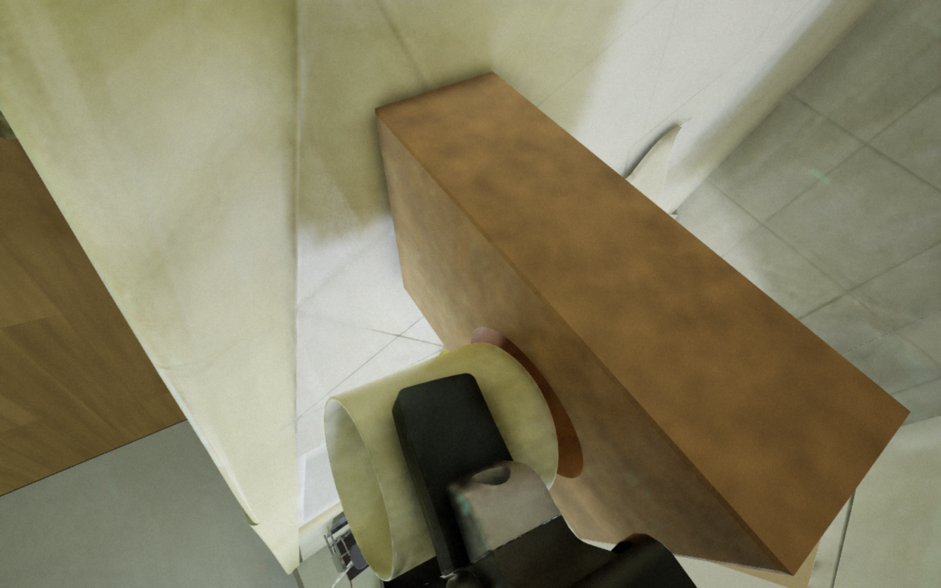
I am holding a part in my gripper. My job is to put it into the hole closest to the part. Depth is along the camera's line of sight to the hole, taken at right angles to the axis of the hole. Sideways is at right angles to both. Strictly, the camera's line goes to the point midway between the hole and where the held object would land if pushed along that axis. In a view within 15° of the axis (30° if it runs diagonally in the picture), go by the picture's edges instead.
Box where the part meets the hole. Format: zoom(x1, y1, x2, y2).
zoom(260, 148, 700, 588)
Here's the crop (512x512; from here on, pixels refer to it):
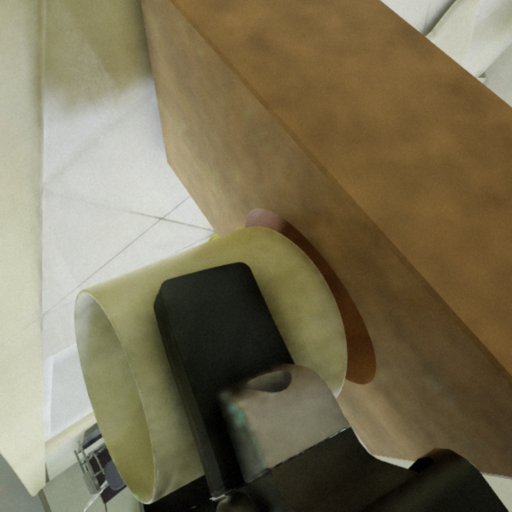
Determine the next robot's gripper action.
Swing the part's tail end 6.8° toward the bottom of the picture and 19.7° to the far side, pivoting on its leading end. Then push it straight in.
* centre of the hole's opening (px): (300, 294)
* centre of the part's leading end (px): (274, 315)
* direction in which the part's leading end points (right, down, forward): [0.79, -0.19, 0.58]
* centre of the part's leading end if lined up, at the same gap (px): (272, 314)
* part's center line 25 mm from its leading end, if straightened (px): (205, 365)
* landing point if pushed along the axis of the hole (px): (302, 295)
